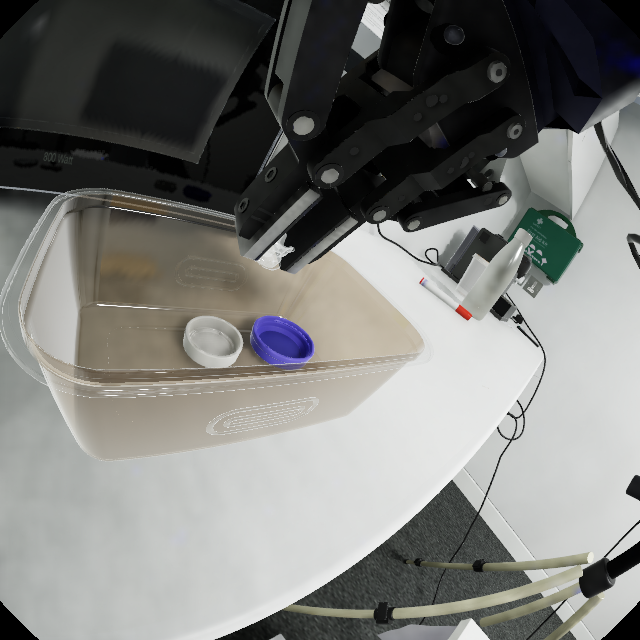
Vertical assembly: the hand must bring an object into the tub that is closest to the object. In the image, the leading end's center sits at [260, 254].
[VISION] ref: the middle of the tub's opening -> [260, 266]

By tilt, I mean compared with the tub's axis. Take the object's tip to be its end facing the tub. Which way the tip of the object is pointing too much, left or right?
It points too much to the left.
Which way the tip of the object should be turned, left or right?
It should be turned to the right.
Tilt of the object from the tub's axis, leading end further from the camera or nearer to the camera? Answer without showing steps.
Further
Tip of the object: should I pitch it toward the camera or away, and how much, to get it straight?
Toward, 4.5°
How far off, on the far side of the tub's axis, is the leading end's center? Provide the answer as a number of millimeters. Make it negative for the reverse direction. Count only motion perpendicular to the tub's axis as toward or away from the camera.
+4.1
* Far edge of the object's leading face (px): [264, 245]
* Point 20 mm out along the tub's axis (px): [281, 222]
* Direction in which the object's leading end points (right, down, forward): [-0.70, 0.58, 0.41]
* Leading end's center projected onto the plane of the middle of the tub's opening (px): [257, 260]
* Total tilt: 17.2 degrees
